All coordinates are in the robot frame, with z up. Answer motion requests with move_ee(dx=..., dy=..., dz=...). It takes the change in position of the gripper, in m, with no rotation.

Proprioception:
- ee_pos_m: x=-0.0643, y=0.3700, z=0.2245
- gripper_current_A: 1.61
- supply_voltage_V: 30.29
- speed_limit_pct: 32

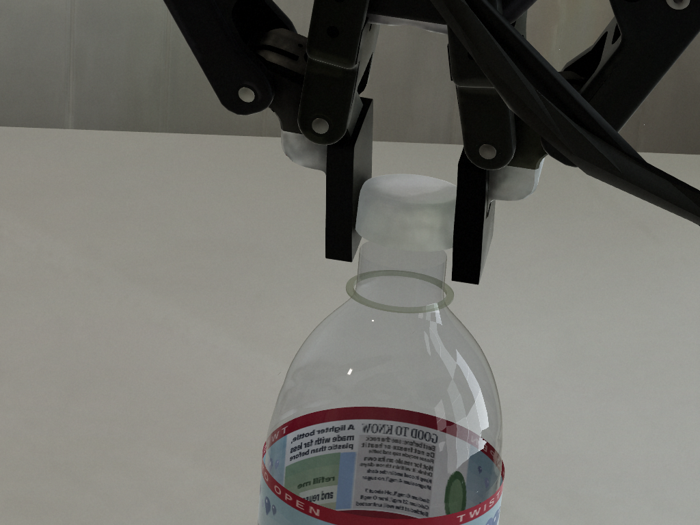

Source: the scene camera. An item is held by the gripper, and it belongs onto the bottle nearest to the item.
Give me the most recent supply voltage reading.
30.29 V
